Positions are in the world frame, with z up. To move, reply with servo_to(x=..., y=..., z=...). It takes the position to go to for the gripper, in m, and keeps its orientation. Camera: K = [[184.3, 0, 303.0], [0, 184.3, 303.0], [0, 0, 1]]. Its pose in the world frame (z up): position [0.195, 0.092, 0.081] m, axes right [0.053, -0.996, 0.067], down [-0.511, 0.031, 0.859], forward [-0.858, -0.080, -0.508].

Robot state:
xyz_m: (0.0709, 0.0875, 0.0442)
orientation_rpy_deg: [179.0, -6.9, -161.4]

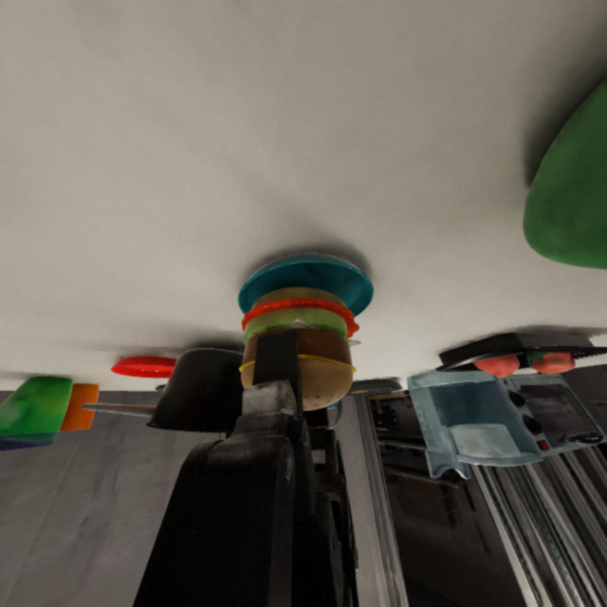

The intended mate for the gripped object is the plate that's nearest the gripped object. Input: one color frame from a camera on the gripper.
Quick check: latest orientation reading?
[179.0, -6.9, -161.4]
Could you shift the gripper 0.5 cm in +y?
servo_to(x=0.0709, y=0.0925, z=0.0442)
